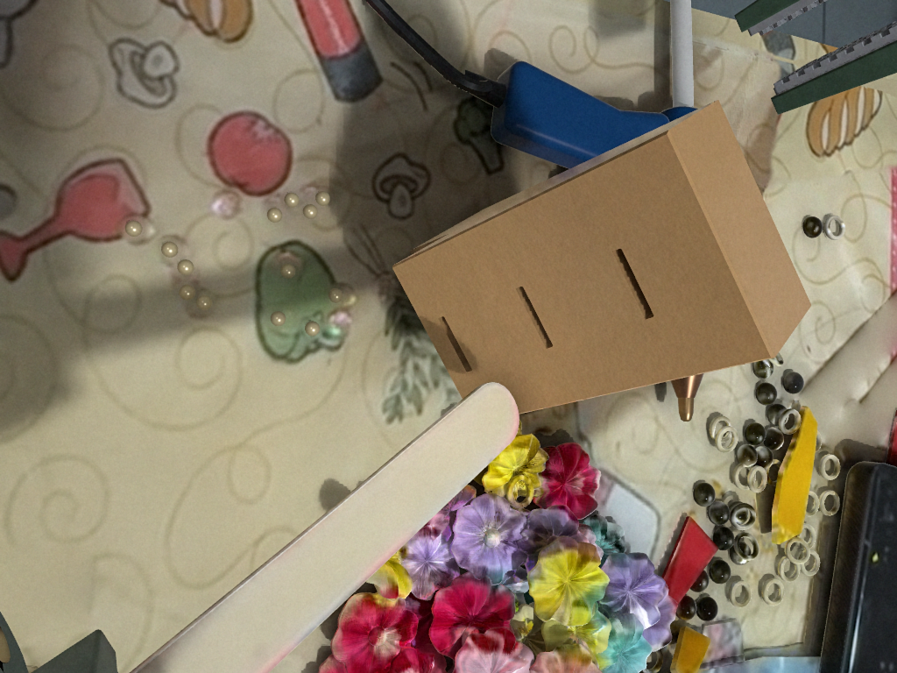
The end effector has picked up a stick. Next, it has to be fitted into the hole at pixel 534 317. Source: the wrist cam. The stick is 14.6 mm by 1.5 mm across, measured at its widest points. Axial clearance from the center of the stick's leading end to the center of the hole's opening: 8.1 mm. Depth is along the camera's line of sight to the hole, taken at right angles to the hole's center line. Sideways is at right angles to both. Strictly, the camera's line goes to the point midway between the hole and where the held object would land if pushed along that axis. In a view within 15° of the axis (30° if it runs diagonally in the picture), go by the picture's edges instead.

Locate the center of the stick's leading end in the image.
x=512, y=399

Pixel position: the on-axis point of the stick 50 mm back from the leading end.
x=363, y=530

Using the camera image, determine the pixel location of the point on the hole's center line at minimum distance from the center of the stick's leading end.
x=514, y=333

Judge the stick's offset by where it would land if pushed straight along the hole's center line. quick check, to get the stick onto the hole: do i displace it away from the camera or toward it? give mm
toward the camera, 14 mm

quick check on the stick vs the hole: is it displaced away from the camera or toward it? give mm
away from the camera, 14 mm

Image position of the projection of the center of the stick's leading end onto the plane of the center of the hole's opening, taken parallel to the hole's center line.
x=530, y=382

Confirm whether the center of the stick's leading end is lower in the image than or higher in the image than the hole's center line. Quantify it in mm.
Lower, 11 mm

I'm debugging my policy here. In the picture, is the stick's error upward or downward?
Downward
